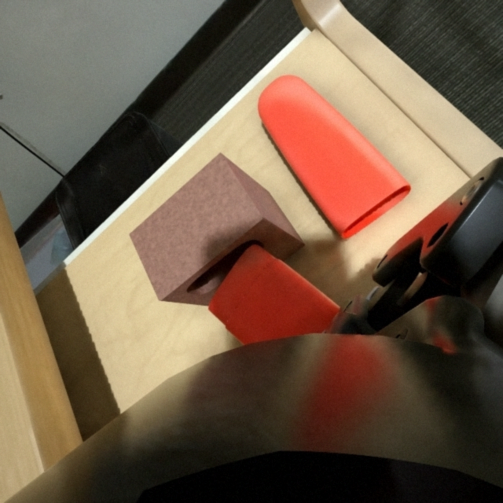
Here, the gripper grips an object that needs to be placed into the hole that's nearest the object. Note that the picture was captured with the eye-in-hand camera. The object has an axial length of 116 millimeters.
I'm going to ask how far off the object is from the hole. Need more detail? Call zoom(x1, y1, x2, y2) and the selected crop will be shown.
zoom(90, 150, 320, 380)
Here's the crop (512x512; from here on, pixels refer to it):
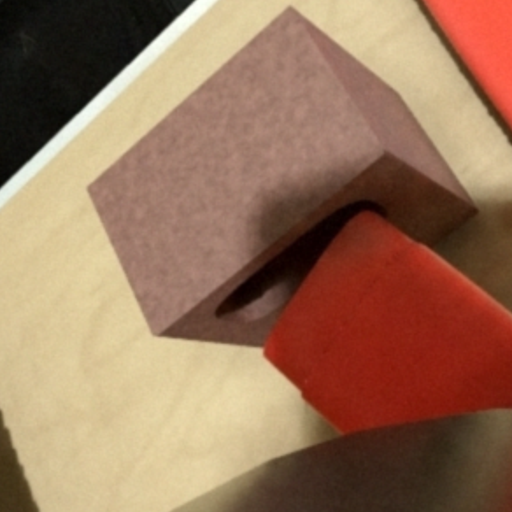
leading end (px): (321, 285)
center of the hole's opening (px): (301, 264)
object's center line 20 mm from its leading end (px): (386, 340)
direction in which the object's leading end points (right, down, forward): [-0.72, -0.56, 0.41]
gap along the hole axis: 6.8 mm
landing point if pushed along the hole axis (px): (307, 260)
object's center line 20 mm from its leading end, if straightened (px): (363, 360)
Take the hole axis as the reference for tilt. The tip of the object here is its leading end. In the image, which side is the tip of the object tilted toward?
Left
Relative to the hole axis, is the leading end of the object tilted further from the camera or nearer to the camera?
further
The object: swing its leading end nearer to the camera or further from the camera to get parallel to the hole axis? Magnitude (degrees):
3 deg nearer
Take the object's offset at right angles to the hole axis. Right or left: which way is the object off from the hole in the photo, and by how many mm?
Right, 1.5 mm
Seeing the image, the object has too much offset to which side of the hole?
The right
